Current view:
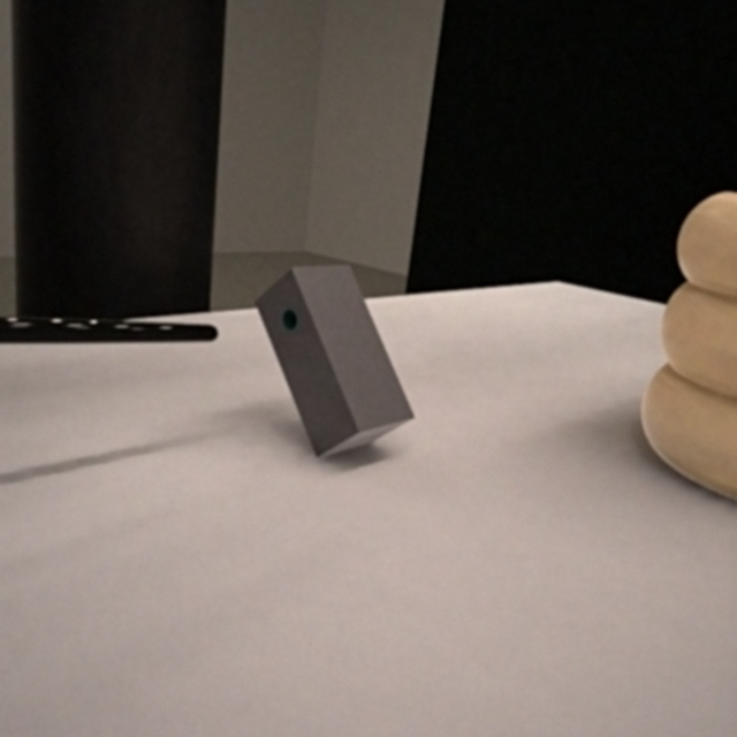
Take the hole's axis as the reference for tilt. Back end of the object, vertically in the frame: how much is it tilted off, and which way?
6°, up

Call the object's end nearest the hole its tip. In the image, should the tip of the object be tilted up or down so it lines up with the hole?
up

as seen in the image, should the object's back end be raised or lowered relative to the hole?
it should be lowered.

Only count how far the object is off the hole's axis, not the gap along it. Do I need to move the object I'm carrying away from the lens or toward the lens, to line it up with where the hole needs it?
I need to move it toward the lens.

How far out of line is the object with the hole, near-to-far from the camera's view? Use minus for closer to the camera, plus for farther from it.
+3 mm

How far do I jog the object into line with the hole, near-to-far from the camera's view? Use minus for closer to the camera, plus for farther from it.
-3 mm

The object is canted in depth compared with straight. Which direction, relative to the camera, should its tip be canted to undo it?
Toward the camera

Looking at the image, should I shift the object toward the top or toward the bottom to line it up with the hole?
Shift it toward the top of the image.

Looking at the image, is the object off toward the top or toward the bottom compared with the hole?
It's off toward the bottom of the image.
